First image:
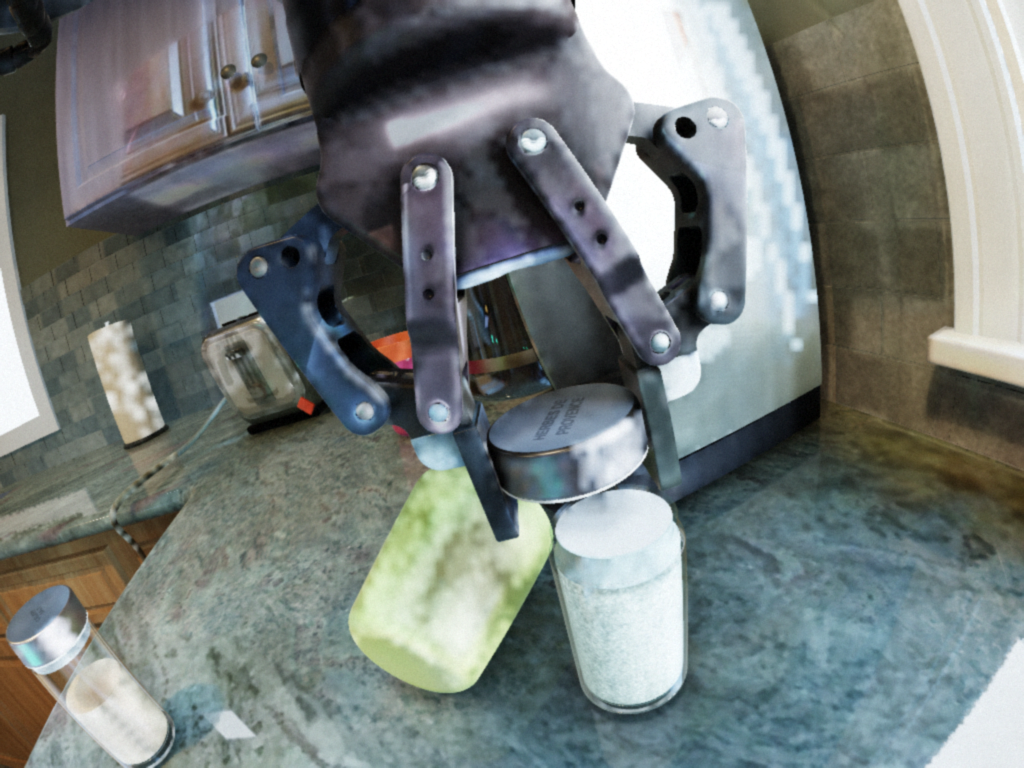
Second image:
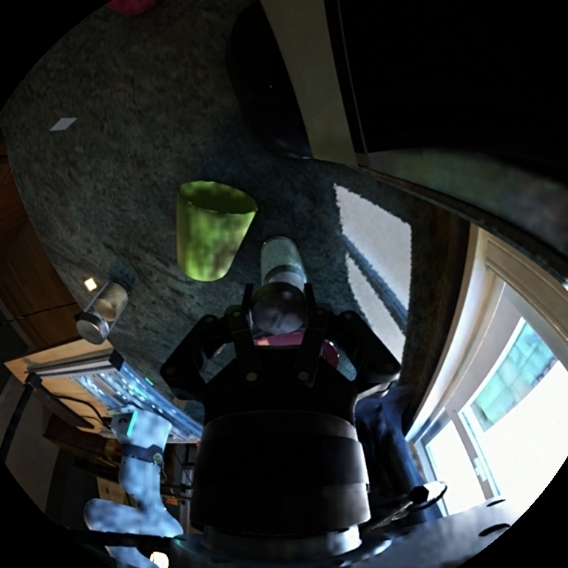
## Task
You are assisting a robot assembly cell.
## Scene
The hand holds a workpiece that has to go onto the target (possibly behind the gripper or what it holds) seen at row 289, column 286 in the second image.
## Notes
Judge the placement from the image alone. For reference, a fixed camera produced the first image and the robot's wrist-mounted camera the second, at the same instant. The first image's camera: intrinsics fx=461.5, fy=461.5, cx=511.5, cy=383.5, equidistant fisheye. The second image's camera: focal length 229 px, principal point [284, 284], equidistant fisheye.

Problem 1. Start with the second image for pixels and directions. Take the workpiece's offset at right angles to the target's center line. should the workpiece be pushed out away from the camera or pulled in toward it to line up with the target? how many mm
pushed out away from the camera, 3 mm
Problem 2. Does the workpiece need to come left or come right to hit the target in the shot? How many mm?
Right, 8 mm
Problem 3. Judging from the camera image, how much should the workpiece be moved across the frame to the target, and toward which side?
8 mm toward the right
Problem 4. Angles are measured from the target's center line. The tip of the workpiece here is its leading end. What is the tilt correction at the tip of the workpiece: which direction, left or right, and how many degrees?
Left, 3°
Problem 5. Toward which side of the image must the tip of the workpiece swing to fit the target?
Left
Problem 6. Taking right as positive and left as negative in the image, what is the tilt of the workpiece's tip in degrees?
3°
